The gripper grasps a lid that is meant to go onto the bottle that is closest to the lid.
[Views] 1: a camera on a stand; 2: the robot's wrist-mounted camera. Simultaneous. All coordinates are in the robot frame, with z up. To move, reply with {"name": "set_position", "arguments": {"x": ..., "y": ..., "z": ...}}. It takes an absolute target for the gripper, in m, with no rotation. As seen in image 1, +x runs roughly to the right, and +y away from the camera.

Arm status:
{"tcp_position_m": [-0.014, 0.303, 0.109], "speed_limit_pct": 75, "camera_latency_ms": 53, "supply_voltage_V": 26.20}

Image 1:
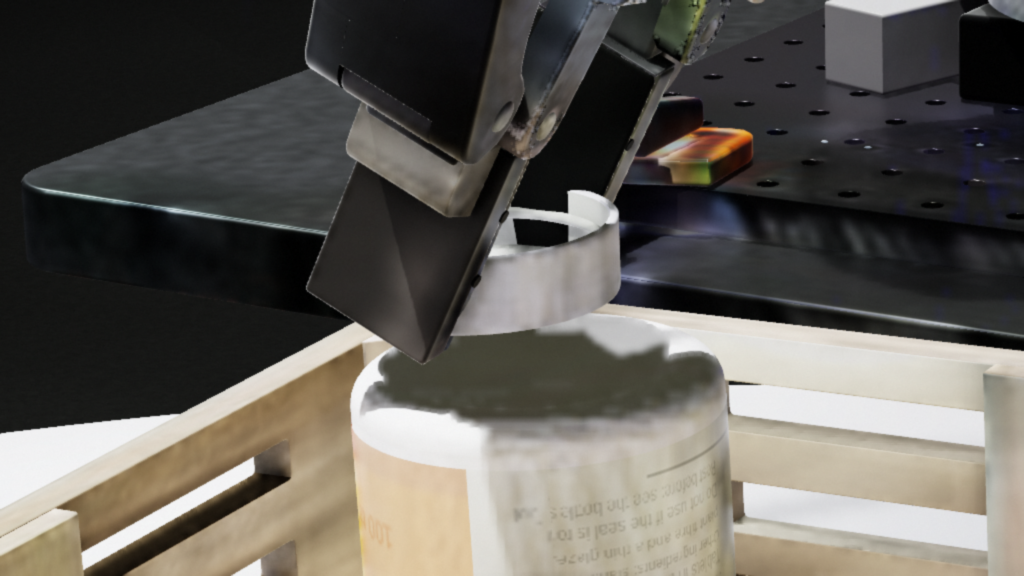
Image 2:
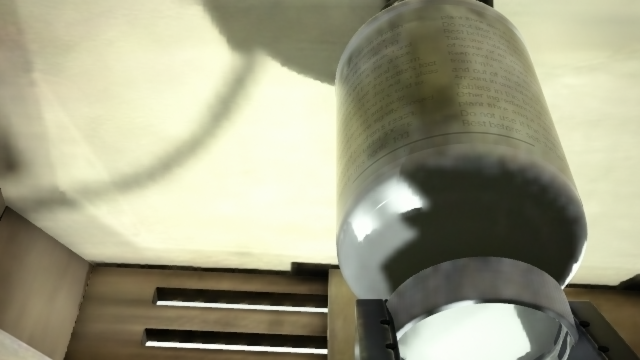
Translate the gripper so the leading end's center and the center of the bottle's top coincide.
{"name": "set_position", "arguments": {"x": -0.008, "y": 0.301, "z": 0.099}}
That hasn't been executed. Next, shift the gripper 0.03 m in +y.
{"name": "set_position", "arguments": {"x": -0.014, "y": 0.333, "z": 0.109}}
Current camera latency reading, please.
53 ms
